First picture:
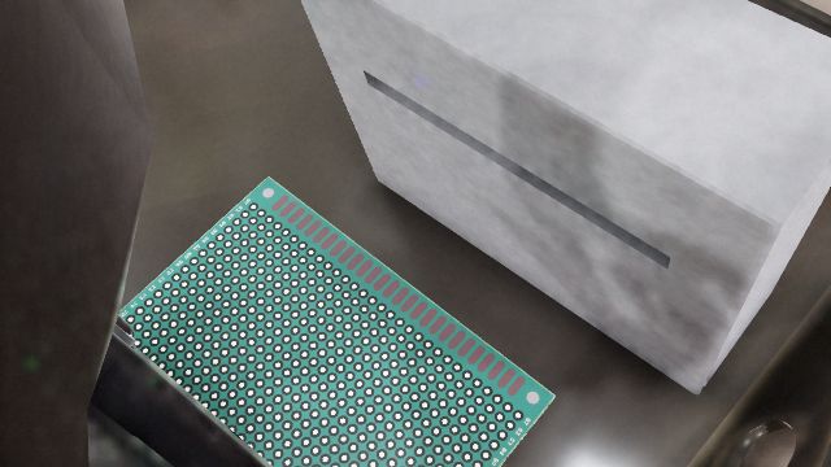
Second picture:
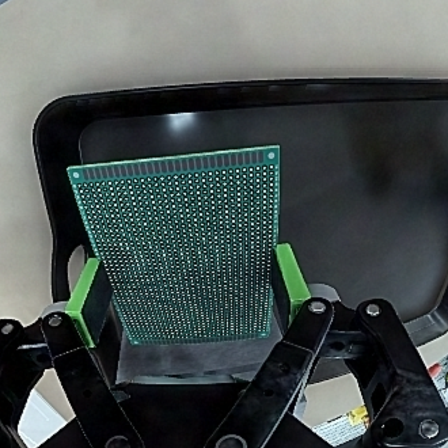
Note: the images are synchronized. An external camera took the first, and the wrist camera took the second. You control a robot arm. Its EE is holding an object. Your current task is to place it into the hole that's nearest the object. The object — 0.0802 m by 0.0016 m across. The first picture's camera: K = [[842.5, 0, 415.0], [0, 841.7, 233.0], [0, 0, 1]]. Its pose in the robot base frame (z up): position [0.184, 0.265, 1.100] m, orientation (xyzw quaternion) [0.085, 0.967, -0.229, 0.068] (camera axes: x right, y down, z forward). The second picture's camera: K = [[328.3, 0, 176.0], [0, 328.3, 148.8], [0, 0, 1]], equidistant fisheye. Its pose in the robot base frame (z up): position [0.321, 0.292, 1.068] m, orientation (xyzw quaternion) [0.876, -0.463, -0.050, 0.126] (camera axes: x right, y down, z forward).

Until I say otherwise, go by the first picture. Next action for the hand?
Tilt the object's rear end 3 deg to the right and 8 deg further from the camera, pivoting on its leading end. Roll it 5 deg anticlockwise, as seen from its rear end. Then push it straight in.
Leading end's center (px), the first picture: (402, 279)
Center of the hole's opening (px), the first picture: (503, 162)
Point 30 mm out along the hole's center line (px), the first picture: (418, 261)
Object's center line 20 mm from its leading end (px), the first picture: (338, 346)
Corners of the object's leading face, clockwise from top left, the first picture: (268, 176), (555, 395), (554, 397), (270, 179)
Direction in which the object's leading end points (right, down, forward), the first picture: [0.65, -0.67, 0.36]
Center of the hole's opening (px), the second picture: (204, 374)
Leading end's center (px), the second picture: (199, 342)
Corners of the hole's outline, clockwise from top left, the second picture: (139, 376), (267, 360), (269, 367), (139, 383)
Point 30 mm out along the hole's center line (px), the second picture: (200, 347)
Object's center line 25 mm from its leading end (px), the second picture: (195, 318)
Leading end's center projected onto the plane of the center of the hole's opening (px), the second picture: (204, 375)
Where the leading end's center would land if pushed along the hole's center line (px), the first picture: (503, 161)
